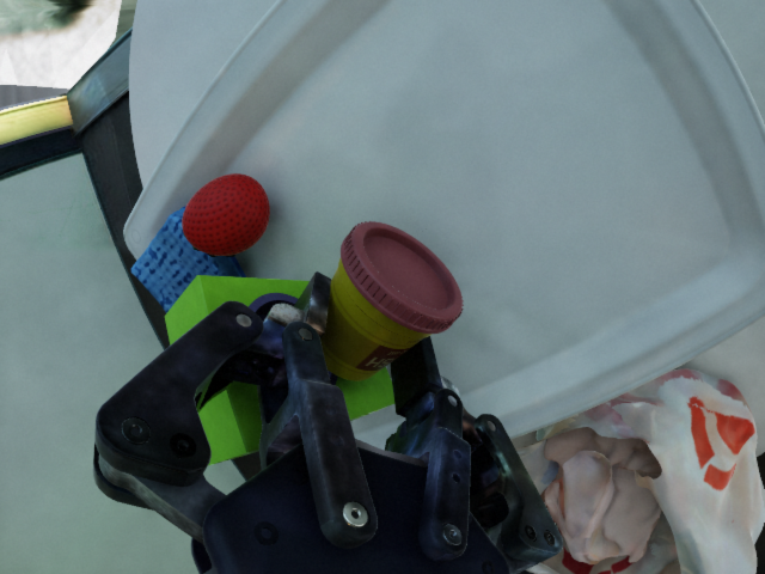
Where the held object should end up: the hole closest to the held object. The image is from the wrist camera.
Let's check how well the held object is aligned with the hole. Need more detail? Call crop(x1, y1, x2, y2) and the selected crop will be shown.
crop(130, 110, 500, 480)
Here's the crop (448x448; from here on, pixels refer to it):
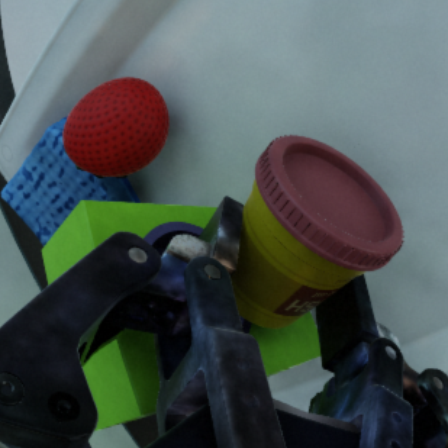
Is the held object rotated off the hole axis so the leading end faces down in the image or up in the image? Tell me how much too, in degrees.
down, 15 degrees
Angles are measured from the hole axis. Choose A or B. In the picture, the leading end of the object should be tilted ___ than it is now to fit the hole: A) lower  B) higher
B
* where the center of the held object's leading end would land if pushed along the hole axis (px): (247, 293)
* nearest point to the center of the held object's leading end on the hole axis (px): (209, 279)
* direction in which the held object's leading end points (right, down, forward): [-0.55, 0.67, 0.51]
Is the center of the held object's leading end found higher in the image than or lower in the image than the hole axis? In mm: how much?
lower, 11.1 mm
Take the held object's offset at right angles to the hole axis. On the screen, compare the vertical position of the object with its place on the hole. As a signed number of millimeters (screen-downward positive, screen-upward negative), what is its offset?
+11.1 mm
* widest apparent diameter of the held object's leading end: 100 px
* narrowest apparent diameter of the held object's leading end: 65 px
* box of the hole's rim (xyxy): [144, 230, 245, 346]
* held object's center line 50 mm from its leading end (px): (339, 190)
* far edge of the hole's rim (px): (234, 266)
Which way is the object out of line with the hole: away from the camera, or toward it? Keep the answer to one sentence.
It is out of line away from the camera.
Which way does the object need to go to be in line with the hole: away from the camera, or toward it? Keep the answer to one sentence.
It needs to go toward the camera.
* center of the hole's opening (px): (198, 286)
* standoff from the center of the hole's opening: 6.2 mm
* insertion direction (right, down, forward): [-0.72, 0.47, 0.51]
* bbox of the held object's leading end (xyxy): [213, 247, 301, 329]
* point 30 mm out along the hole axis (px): (256, 248)
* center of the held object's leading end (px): (259, 286)
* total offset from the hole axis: 23.0 mm
